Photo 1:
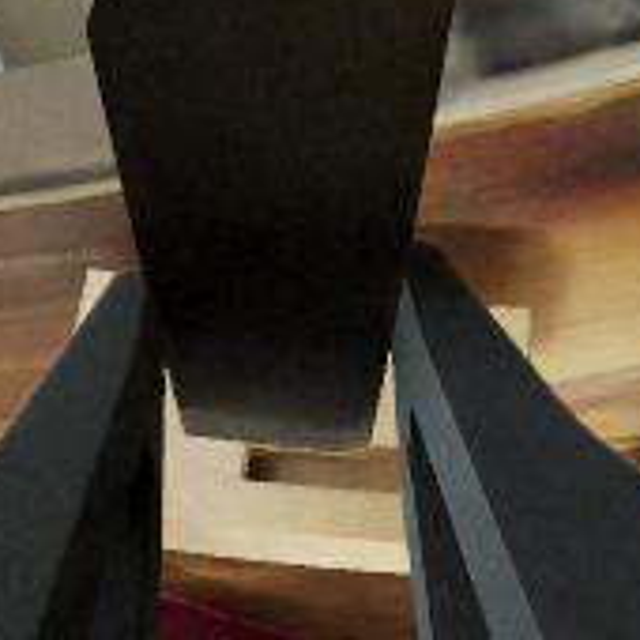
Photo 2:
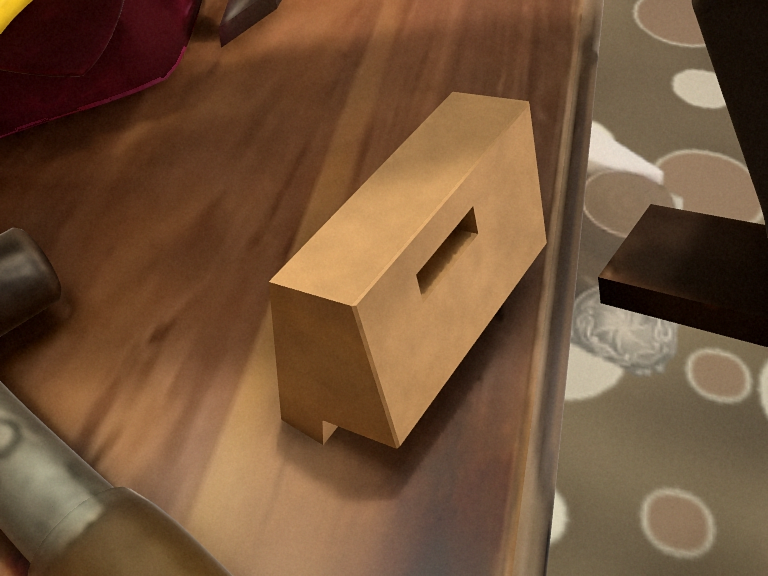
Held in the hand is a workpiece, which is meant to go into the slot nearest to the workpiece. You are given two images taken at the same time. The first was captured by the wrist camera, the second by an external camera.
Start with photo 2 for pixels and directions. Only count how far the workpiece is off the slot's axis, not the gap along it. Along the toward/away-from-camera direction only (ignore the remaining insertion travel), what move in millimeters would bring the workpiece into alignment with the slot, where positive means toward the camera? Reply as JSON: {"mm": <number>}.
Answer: {"mm": -1}
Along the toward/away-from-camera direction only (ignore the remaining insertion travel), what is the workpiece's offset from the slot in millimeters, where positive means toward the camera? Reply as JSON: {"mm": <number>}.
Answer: {"mm": 1}
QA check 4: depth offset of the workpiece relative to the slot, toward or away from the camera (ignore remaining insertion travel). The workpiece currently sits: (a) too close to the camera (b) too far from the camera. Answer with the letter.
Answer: a
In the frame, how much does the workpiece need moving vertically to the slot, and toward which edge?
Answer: 7 mm, toward the bottom edge
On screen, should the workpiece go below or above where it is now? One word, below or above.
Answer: below
